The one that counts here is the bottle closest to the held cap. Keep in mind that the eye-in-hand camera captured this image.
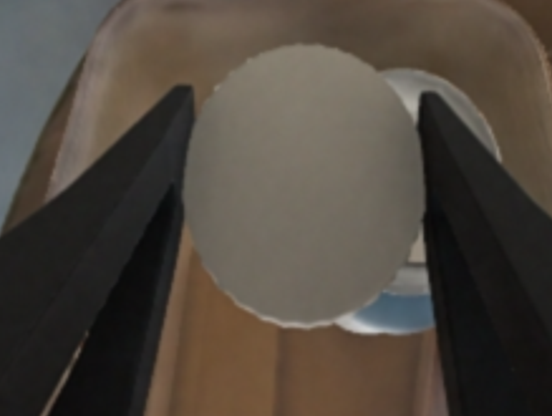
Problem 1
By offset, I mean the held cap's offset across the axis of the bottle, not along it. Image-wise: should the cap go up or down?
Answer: Up

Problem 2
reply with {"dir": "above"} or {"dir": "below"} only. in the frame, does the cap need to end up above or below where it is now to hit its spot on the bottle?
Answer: {"dir": "above"}

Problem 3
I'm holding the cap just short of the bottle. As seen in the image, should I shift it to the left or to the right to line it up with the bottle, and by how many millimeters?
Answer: To the right, 20 mm

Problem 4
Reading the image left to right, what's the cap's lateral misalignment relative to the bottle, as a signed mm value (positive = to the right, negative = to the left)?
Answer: -20 mm
